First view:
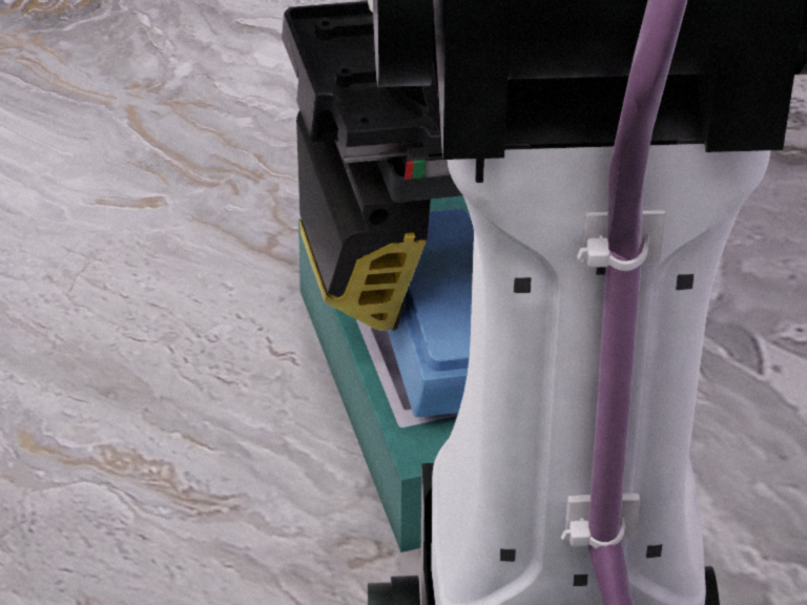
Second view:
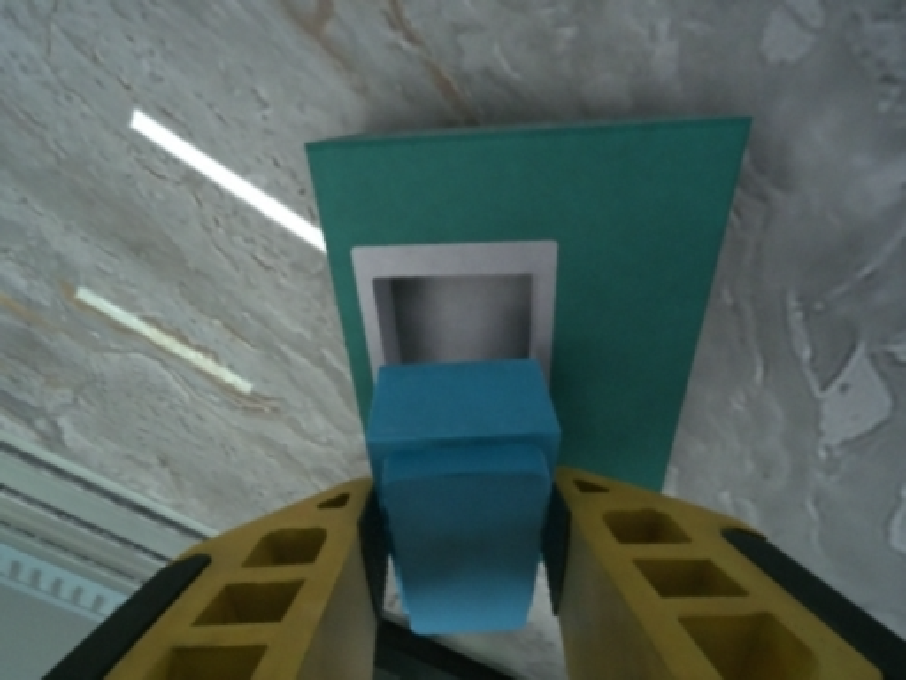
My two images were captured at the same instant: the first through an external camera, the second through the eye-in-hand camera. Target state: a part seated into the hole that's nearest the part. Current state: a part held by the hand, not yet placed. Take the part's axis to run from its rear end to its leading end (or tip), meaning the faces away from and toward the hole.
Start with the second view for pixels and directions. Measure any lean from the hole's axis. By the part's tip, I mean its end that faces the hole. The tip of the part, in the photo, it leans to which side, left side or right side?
left
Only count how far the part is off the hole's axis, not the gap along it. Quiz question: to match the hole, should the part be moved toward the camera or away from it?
Toward it
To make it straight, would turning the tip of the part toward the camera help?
No
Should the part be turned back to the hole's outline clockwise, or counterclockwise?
counterclockwise
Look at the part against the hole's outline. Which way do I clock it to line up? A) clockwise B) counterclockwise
B
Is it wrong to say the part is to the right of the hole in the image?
No
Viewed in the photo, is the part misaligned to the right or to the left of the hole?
Right
